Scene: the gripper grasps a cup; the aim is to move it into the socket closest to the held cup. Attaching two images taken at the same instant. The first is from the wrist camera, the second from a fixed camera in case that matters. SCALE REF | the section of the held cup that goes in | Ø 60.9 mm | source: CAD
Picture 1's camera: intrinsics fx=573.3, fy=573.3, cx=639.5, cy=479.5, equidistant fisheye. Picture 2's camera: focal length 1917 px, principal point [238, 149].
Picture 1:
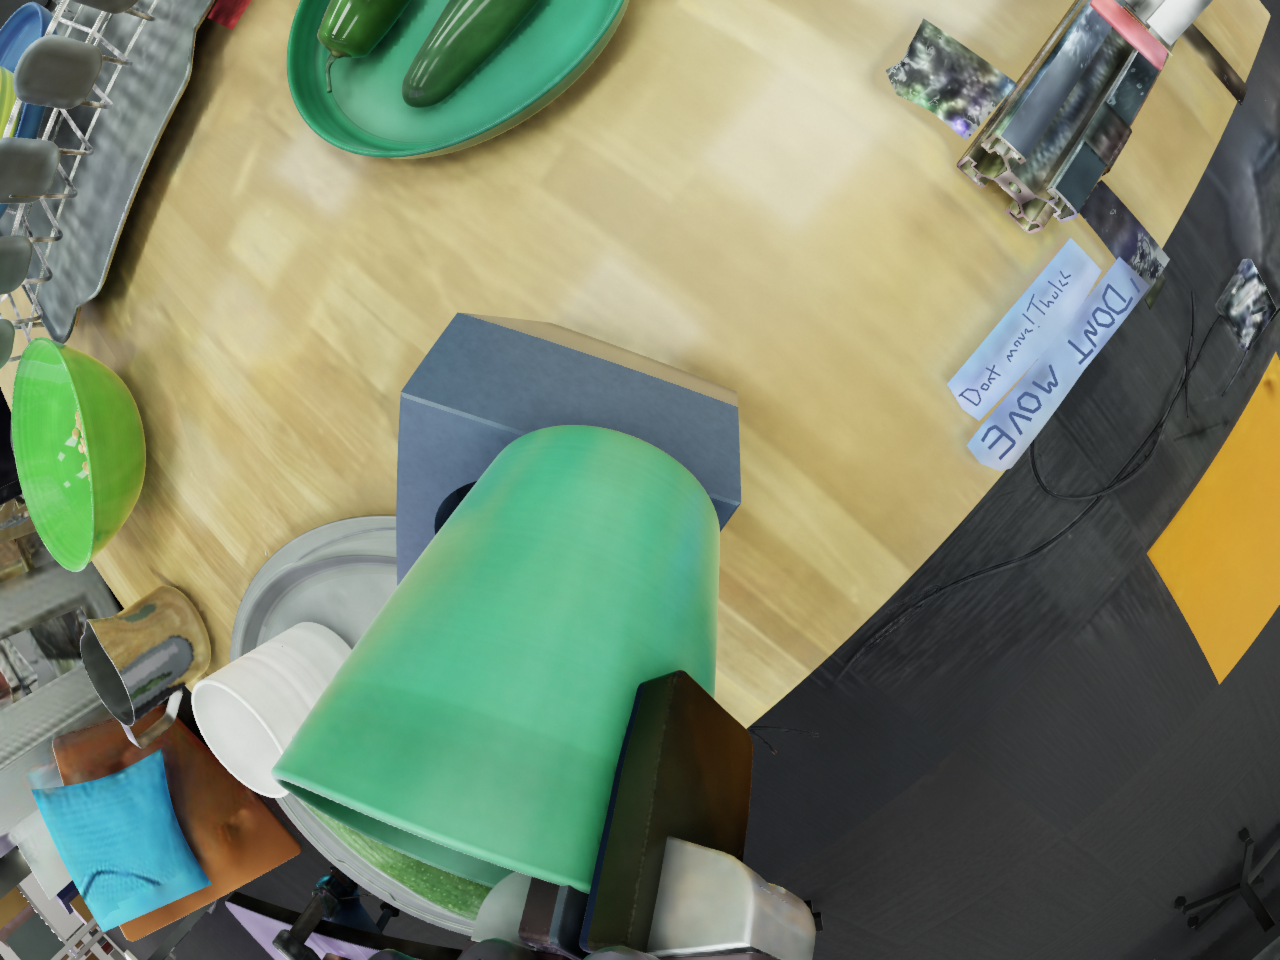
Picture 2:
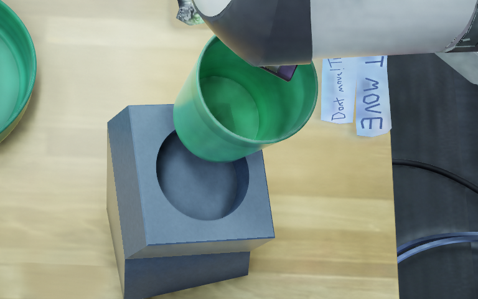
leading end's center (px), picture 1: [601, 517]
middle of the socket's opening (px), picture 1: [536, 555]
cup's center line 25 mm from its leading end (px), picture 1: [571, 600]
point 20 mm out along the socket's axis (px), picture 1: [520, 613]
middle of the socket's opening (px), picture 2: [203, 171]
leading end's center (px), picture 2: [216, 118]
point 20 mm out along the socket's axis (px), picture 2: [215, 163]
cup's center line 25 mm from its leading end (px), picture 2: [228, 108]
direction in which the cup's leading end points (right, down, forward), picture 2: [-0.29, 0.24, 0.93]
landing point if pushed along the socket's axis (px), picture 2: [212, 121]
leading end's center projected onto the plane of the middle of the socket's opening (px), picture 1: [605, 497]
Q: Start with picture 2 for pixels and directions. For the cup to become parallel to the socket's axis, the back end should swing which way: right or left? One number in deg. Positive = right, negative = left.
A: 6
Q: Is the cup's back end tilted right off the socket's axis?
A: no
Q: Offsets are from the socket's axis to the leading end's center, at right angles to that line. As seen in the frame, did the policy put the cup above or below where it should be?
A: Above
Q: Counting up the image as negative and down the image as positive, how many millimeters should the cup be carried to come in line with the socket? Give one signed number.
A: +32.9 mm
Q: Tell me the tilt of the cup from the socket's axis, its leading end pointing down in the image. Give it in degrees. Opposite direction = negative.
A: -2
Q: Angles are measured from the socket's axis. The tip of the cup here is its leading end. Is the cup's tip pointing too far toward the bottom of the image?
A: No
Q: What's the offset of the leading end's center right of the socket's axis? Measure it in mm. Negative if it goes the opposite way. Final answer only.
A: 6.4
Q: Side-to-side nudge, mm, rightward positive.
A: -6.4 mm
